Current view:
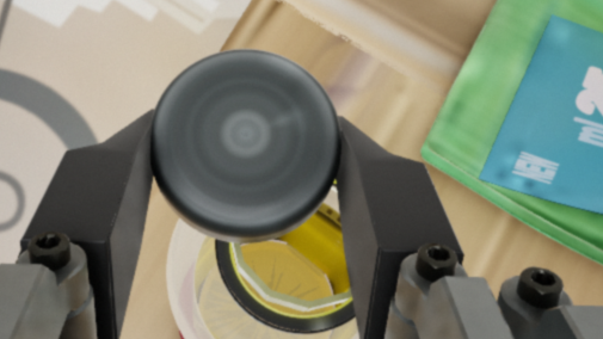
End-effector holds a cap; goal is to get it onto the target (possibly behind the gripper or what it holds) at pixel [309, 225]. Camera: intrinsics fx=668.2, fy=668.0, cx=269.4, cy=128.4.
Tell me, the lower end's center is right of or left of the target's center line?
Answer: left
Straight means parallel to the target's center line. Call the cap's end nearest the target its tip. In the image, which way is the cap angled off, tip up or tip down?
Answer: Tip up
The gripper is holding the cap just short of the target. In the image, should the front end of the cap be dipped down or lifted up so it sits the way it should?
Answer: down
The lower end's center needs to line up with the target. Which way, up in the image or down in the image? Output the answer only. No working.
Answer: down
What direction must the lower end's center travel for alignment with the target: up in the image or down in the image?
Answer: down
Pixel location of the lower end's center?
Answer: (245, 150)
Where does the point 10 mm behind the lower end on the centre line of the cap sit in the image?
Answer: (245, 138)
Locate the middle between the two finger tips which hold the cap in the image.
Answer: (247, 122)
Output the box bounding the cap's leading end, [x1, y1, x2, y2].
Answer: [152, 65, 337, 243]
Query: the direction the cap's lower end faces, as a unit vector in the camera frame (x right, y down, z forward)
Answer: [-0.05, 0.29, 0.96]
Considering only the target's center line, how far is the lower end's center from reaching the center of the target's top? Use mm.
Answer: Can't tell exactly when looking along the axis: about 0 to 14 mm. A side view would settle it.
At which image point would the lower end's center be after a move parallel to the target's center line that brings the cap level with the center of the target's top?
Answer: (244, 158)
